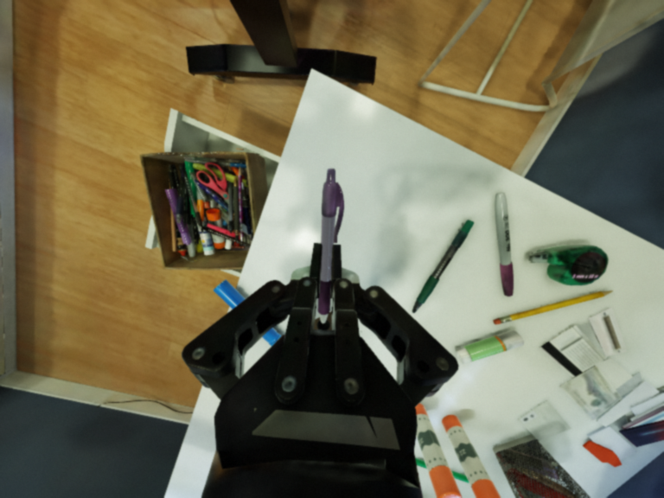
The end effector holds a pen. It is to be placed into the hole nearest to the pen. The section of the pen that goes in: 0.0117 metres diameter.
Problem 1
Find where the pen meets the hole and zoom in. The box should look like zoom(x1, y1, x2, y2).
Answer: zoom(260, 280, 360, 380)
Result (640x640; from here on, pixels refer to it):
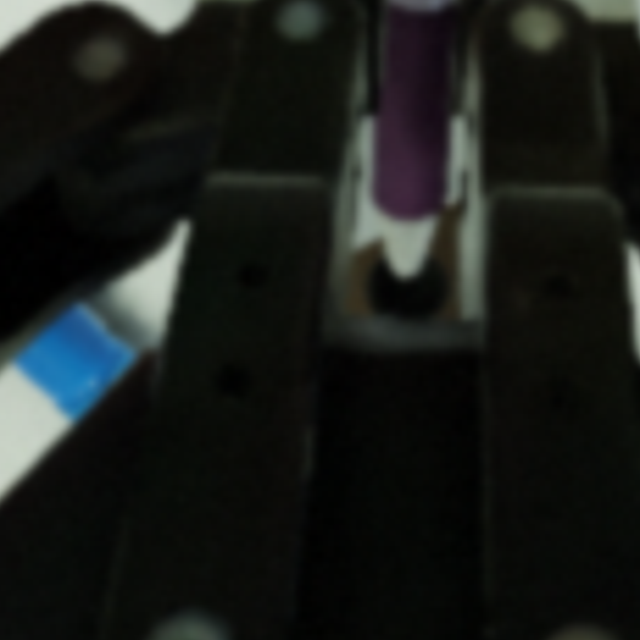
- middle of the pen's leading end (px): (405, 267)
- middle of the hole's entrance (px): (407, 286)
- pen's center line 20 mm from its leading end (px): (410, 170)
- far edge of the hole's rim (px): (408, 252)
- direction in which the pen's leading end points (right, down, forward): [-0.06, 0.87, 0.49]
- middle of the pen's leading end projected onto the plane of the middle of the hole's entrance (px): (403, 316)
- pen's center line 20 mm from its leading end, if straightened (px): (408, 194)

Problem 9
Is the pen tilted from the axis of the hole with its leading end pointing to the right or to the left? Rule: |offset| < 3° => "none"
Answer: none

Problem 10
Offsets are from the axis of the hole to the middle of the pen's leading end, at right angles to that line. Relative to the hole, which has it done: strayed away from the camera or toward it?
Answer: toward

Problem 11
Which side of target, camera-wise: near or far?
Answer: Near.

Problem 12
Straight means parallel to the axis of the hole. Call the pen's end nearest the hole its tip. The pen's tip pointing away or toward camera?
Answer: toward
